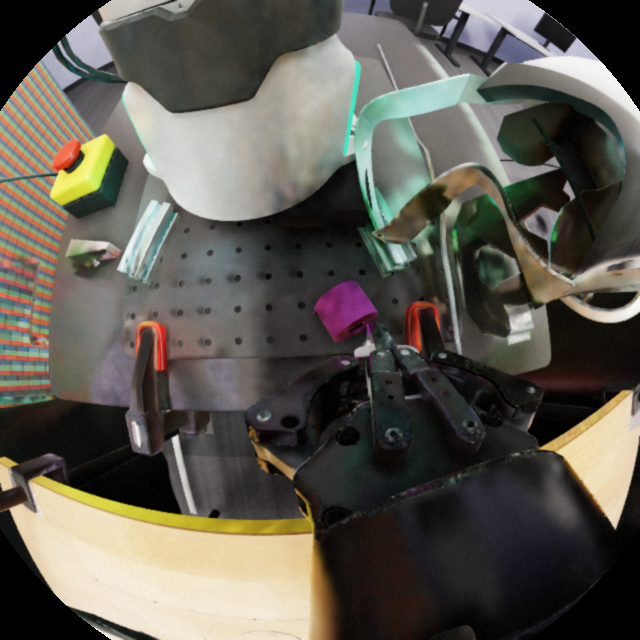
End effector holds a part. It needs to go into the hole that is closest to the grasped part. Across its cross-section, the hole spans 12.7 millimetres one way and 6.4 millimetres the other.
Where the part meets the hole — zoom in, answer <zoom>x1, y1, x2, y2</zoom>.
<zoom>300, 280, 400, 380</zoom>
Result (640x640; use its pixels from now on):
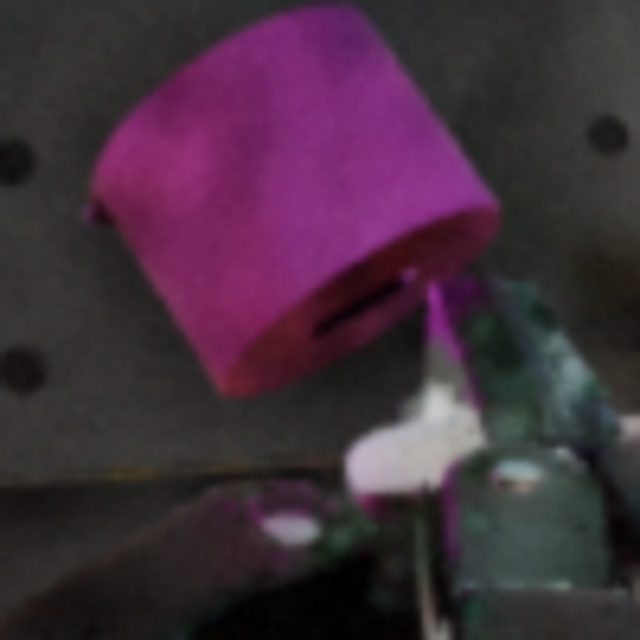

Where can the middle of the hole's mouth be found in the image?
(363, 304)

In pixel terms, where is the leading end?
(418, 390)

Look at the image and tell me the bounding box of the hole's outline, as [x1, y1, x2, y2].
[310, 265, 416, 342]

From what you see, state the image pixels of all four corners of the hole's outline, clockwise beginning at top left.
(314, 324), (416, 265), (409, 285), (310, 342)

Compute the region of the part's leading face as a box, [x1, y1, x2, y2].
[376, 360, 460, 419]

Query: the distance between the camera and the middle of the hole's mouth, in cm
18.0 cm

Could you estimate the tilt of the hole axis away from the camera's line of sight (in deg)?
77

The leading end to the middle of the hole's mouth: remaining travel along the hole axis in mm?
10.6 mm

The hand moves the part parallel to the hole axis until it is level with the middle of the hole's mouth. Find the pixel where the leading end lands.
(365, 309)
